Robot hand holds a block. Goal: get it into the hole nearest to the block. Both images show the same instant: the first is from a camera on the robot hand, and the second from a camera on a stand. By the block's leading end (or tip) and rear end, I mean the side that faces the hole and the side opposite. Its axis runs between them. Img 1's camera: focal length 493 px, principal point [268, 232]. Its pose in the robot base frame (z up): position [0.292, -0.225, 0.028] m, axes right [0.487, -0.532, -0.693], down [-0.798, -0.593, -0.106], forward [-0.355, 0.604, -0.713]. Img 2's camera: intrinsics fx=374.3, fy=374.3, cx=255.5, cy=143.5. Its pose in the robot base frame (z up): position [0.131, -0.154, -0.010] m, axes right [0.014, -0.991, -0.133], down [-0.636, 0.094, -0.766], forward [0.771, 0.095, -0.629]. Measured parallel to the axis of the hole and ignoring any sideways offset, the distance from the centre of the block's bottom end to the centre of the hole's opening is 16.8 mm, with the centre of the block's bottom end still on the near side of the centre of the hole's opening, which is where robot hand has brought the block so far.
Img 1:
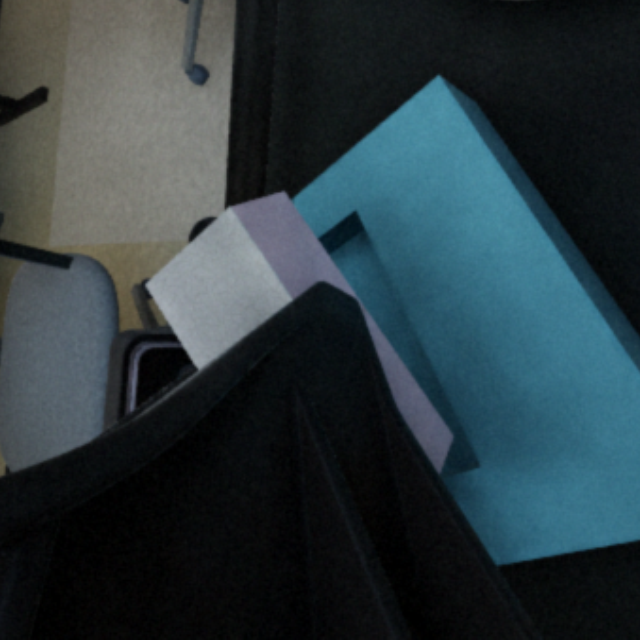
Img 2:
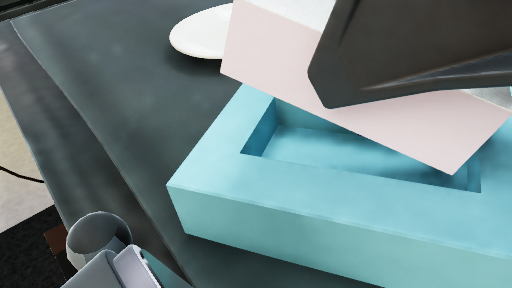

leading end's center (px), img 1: [315, 338]
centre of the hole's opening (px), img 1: [358, 350]
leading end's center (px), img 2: [344, 90]
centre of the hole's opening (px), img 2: [357, 134]
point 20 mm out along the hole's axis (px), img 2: [359, 82]
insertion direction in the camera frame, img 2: [0.13, 0.77, 0.63]
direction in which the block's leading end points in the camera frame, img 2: [-0.22, 0.66, 0.72]
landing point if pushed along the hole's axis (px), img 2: [343, 132]
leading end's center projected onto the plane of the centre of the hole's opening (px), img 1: [352, 335]
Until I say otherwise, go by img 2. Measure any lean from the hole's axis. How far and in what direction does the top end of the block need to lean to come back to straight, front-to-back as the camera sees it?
3° away from the camera
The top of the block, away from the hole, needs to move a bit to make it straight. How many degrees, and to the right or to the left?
22° to the left
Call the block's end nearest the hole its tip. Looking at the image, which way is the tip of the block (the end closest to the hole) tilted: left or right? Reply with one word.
left
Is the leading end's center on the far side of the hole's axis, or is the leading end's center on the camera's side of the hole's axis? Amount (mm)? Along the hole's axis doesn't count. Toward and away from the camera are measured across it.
0.8 mm to the far side
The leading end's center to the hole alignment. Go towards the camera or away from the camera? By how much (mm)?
0.8 mm towards
